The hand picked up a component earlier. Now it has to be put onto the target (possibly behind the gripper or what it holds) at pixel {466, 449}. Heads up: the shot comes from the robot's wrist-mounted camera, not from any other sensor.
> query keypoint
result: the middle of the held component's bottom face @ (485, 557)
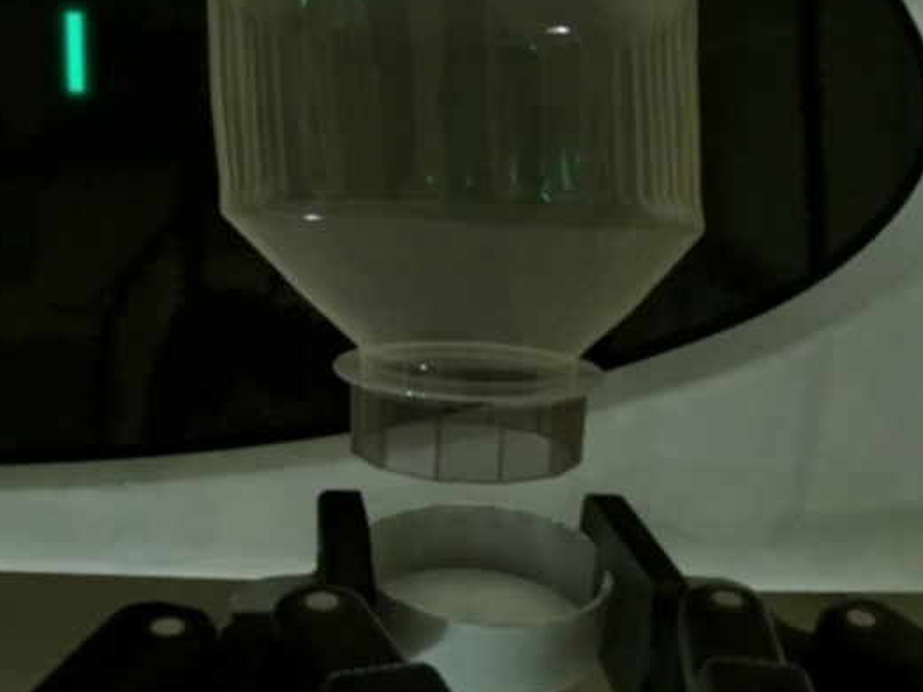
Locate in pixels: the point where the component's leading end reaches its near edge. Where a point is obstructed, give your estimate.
(481, 624)
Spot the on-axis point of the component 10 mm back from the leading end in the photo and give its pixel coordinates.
(478, 612)
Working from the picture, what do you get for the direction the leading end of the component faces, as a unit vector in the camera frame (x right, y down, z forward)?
[0.01, -0.89, -0.45]
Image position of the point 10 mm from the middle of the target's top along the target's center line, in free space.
(462, 512)
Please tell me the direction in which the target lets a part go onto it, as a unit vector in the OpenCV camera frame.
[-0.01, -0.94, -0.34]
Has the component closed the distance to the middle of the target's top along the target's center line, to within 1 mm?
no
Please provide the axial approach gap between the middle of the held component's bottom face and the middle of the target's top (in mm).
17.2 mm
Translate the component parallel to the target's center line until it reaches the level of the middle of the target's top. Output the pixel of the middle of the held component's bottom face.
(492, 449)
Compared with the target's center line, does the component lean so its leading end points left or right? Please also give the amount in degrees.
right, 2.3°
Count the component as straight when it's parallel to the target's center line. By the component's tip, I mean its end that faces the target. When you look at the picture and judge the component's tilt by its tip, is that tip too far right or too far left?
The tip is too far right.
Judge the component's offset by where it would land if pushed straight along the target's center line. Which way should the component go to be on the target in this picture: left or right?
left
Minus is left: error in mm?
3.9 mm
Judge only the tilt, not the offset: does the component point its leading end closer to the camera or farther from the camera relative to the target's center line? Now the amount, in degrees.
closer, 6.1°
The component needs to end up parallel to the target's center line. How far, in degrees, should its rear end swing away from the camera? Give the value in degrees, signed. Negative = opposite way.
-6.1
